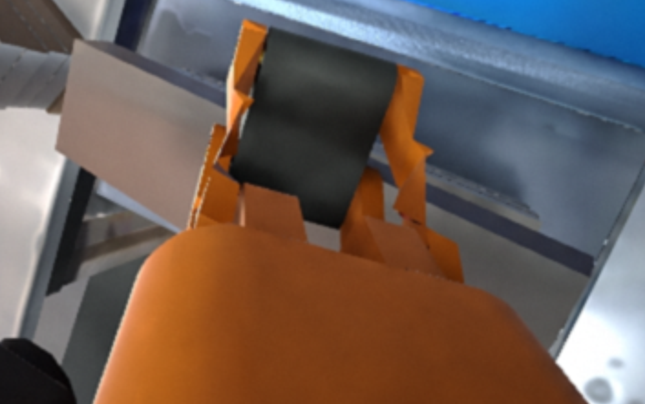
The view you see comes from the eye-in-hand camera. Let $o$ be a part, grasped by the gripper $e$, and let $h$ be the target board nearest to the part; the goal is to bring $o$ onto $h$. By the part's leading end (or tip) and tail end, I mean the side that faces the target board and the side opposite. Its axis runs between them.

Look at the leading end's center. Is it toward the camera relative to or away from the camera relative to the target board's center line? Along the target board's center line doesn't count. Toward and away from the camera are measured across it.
Toward
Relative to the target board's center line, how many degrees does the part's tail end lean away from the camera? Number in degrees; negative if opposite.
+14
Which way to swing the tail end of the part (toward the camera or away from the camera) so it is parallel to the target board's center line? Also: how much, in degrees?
Toward, 14°
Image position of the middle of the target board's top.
(300, 181)
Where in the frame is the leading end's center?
(272, 185)
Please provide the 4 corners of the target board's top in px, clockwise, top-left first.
(148, 60), (544, 221), (489, 332), (118, 150)
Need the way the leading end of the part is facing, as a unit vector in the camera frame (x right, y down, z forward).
[0.58, -0.12, 0.81]
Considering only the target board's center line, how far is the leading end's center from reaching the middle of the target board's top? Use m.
Can't tell exactly from this far: probably 0.0400 to 0.0650 m. A closer look would settle it.
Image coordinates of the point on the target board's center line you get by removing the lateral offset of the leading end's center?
(259, 192)
